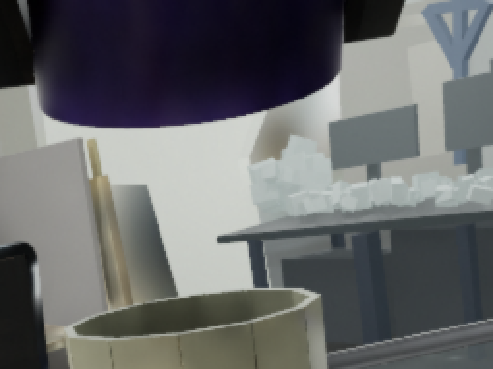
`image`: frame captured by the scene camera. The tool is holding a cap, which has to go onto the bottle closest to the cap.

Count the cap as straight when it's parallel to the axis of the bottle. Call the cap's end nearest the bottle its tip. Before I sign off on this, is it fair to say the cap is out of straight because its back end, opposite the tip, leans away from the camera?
No
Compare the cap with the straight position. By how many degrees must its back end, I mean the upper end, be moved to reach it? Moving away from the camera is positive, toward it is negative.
+16°
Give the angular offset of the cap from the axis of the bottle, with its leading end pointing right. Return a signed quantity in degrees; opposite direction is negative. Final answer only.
-3
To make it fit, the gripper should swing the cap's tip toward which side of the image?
Right
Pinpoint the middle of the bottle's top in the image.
(187, 311)
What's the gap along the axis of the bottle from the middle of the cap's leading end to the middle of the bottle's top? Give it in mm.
30.4 mm
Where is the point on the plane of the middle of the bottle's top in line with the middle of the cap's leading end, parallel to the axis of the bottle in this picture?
(214, 307)
